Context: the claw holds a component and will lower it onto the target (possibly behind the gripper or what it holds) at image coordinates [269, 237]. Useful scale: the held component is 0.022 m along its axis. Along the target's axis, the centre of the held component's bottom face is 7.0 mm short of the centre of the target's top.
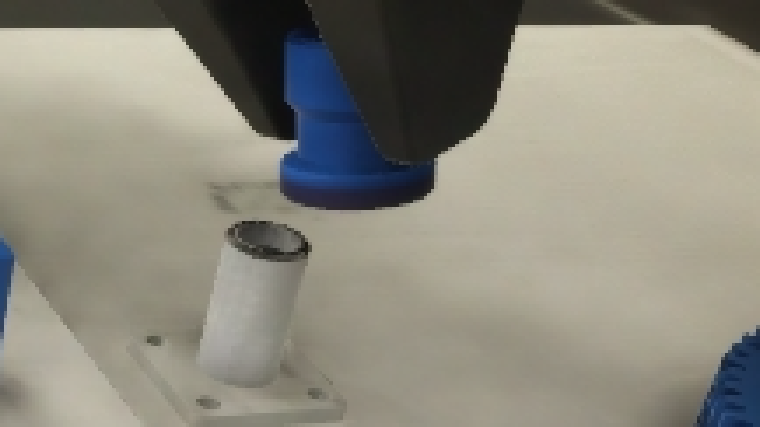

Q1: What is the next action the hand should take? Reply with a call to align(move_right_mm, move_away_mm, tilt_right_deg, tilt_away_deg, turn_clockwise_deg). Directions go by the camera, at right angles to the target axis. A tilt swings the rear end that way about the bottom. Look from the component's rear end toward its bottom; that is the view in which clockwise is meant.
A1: align(-6.9, 1.0, 13, -6, 0)

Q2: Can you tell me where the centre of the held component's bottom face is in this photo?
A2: (356, 190)

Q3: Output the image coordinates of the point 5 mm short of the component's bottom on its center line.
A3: (357, 138)

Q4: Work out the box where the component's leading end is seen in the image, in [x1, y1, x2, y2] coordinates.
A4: [278, 171, 434, 211]

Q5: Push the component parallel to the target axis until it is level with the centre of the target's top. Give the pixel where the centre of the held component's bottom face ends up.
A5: (338, 256)
